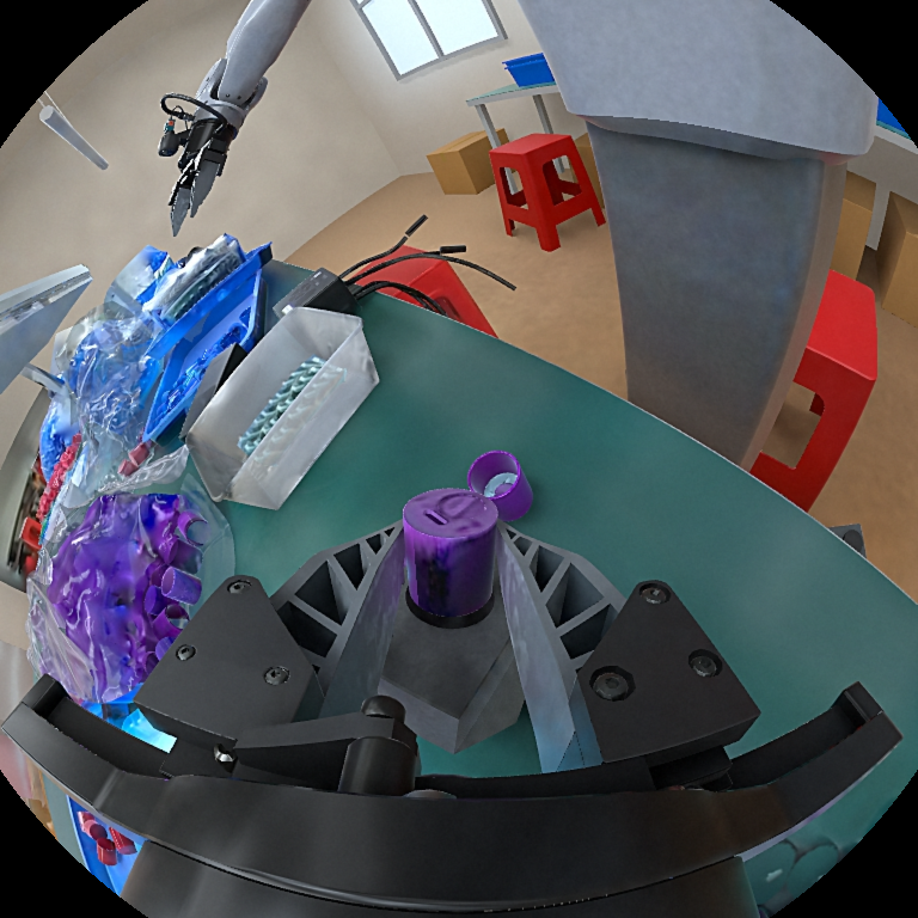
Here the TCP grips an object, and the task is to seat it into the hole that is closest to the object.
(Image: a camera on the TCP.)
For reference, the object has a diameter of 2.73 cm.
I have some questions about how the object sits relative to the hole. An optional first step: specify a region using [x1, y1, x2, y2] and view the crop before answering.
[310, 470, 530, 690]
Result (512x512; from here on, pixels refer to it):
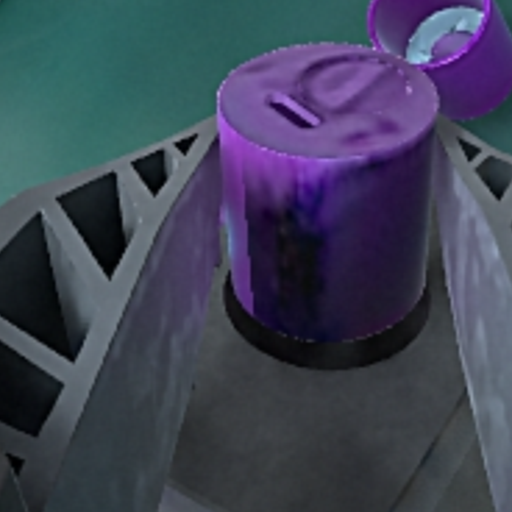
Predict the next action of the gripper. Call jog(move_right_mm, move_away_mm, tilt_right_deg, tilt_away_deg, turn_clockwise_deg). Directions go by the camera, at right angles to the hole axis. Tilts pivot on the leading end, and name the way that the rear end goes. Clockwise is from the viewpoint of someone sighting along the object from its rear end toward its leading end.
jog(0.0, -2.4, 3, 0, 0)
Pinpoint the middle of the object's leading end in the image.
x=328, y=273
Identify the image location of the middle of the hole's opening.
x=327, y=293
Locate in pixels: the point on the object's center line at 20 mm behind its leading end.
x=328, y=160
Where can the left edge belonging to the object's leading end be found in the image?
x=232, y=269
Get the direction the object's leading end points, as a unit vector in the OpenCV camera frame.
[-0.01, 0.91, 0.40]
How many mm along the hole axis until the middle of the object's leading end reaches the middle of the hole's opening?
2 mm
